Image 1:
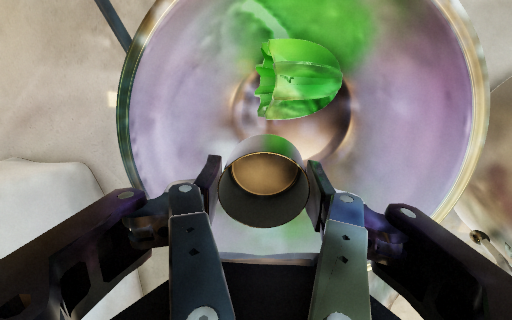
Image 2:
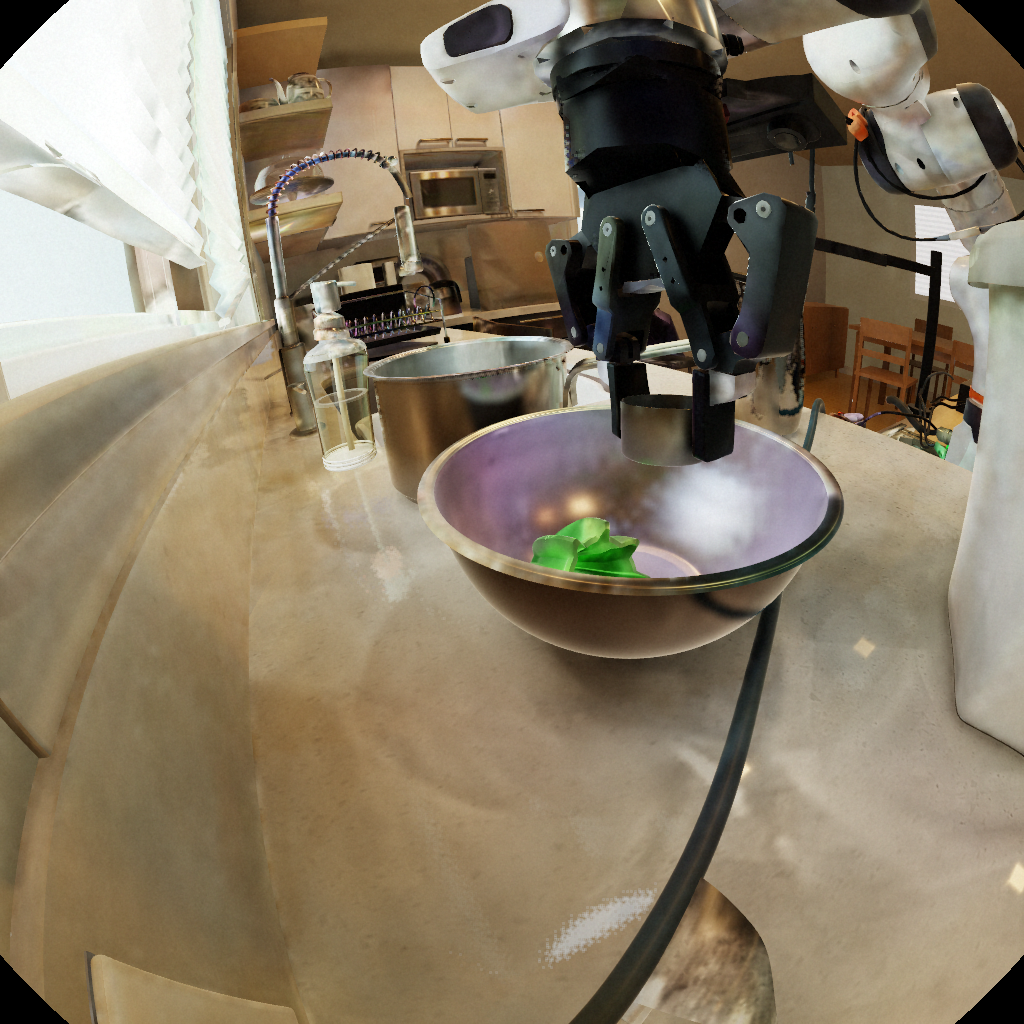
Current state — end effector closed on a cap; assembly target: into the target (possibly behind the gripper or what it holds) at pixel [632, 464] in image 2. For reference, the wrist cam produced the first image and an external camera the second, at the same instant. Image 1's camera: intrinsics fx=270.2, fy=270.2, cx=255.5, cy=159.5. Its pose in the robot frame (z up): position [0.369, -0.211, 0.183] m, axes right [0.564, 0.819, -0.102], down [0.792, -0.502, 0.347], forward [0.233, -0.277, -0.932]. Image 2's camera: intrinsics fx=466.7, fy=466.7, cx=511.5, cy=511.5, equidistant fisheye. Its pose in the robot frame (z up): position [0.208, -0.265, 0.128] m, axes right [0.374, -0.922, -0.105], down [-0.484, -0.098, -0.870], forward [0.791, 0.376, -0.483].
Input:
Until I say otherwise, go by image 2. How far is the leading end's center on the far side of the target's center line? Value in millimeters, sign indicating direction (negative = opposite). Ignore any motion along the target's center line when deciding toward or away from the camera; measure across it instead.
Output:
-0.6
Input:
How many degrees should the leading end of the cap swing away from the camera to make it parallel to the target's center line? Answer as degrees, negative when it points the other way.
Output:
7.1
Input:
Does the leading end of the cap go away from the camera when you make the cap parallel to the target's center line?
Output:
Yes
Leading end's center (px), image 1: (264, 167)
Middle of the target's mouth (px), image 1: (287, 148)
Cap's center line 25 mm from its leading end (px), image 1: (265, 191)
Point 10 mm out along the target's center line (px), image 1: (287, 154)
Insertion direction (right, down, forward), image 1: [0.10, -0.35, 0.93]
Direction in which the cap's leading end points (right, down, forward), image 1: [0.02, -0.43, 0.90]
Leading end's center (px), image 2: (665, 454)
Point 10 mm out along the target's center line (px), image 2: (632, 444)
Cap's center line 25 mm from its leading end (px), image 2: (666, 401)
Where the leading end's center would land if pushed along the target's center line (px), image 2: (664, 465)
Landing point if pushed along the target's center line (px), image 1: (265, 163)
